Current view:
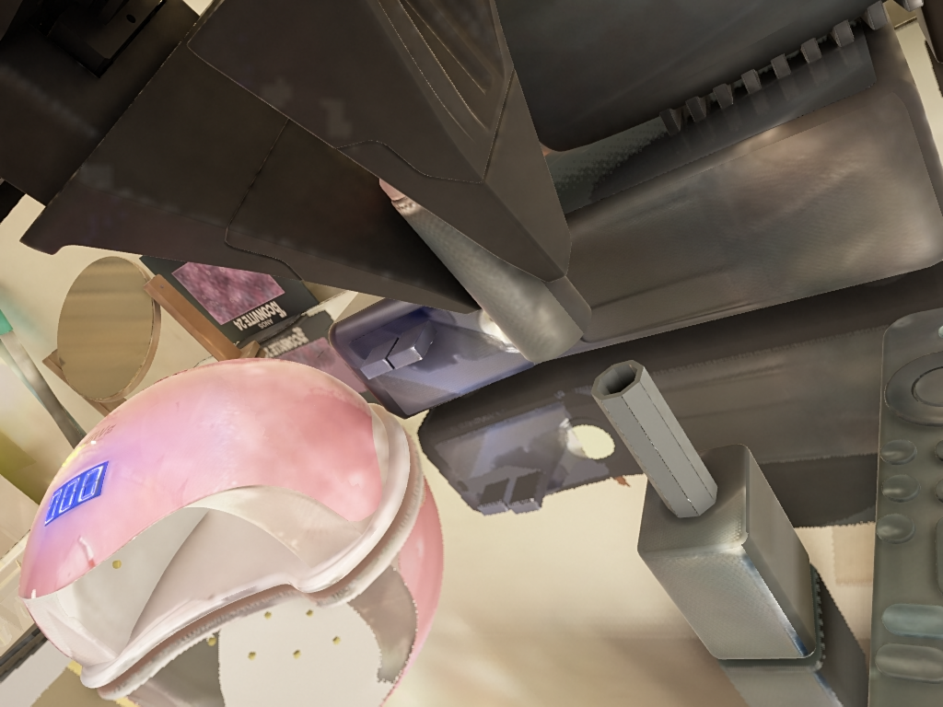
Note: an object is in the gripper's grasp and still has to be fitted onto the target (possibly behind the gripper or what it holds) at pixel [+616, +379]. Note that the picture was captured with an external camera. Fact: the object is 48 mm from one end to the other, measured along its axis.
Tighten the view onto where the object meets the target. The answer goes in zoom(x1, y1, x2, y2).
zoom(430, 170, 760, 500)
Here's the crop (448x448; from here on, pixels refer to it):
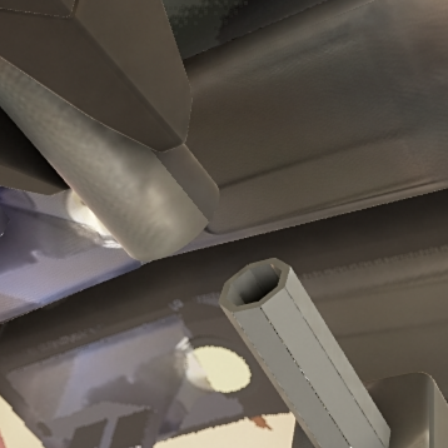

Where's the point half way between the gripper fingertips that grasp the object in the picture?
(114, 156)

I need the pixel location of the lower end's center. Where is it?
(171, 218)

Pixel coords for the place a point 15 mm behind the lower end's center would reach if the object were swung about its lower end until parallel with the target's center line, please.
(120, 141)

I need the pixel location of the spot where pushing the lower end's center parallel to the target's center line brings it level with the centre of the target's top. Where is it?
(227, 303)

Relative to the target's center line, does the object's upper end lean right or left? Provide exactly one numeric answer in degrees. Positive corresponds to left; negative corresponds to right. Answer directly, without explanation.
5

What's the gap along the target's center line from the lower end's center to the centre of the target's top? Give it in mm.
18.4 mm

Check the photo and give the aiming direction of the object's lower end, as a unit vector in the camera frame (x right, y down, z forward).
[0.61, 0.65, 0.46]

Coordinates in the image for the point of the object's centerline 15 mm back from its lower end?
(114, 150)

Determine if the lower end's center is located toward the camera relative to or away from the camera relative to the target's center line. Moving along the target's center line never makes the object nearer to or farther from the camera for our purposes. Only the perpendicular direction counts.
Toward

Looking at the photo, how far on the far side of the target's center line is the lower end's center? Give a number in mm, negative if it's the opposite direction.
-0.8

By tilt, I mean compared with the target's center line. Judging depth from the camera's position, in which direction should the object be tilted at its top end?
Away from the camera's position

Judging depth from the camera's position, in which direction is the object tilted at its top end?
Toward the camera's position
